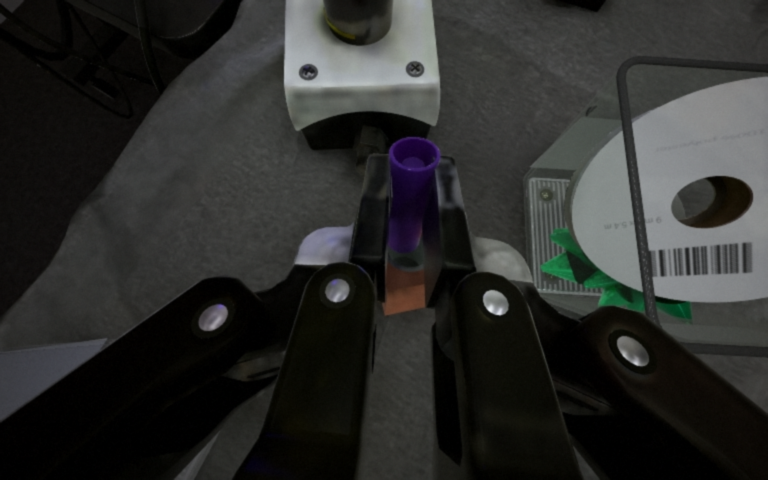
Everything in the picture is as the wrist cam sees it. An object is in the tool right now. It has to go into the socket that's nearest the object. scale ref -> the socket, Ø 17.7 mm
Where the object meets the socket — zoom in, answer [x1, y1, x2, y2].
[270, 100, 480, 310]
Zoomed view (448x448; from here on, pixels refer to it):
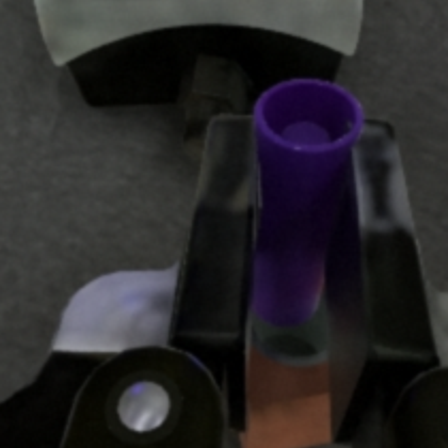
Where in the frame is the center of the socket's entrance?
[295, 320]
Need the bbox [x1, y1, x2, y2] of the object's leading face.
[248, 267, 318, 327]
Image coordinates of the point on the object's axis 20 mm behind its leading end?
[291, 234]
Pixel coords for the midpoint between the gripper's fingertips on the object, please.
[297, 177]
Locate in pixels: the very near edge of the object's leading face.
[277, 327]
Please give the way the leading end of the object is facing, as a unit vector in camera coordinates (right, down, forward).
[0.00, 0.51, 0.86]
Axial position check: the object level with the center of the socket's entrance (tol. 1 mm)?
no
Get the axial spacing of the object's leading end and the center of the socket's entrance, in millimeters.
4.3
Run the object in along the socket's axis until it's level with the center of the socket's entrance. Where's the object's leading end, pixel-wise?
[281, 309]
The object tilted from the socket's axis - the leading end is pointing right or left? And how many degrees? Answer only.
0.7° right
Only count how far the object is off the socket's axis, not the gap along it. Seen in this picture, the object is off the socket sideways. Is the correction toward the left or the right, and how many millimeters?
Toward the right, 3.2 mm
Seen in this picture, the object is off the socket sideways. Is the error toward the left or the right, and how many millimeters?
Toward the left, 3.2 mm
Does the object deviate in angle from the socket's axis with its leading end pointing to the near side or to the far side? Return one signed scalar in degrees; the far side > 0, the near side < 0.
+9.3
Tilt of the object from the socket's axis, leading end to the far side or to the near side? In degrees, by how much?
9.3° to the far side
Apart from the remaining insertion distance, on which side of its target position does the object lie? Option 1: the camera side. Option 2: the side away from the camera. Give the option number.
2
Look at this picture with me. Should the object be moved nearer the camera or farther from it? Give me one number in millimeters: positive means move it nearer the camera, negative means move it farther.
+2.1 mm
